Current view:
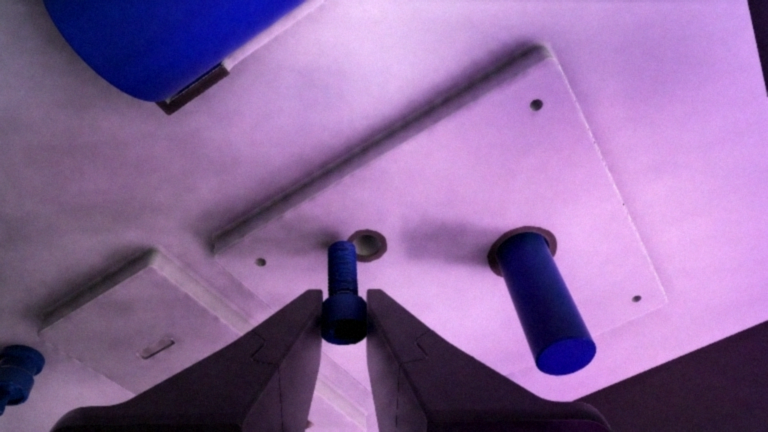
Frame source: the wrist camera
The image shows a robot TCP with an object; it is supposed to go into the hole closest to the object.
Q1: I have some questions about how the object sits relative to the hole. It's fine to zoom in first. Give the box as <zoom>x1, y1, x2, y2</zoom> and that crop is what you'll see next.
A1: <zoom>260, 190, 400, 330</zoom>
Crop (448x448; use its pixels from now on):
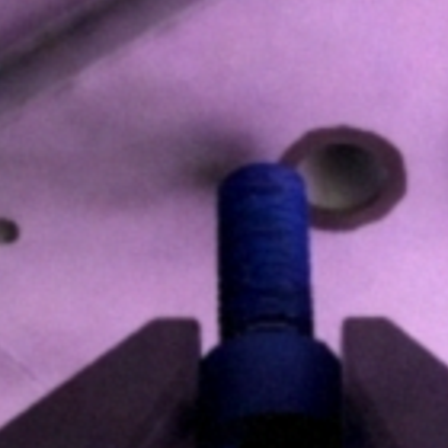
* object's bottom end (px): (261, 191)
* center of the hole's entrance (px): (340, 180)
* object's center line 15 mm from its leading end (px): (266, 325)
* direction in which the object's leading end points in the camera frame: [-0.08, -0.72, 0.69]
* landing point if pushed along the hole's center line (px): (260, 164)
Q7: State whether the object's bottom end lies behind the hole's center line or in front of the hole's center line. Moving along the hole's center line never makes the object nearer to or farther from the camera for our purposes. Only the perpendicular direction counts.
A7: in front
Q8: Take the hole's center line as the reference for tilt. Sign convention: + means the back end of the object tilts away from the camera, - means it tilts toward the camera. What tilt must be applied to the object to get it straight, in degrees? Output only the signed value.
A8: -8
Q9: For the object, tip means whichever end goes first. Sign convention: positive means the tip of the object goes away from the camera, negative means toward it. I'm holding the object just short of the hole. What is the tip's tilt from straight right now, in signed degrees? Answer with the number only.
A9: -8
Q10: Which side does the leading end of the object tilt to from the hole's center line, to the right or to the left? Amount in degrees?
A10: 1° right
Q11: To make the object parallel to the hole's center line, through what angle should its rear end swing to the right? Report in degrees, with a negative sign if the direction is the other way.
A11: +1
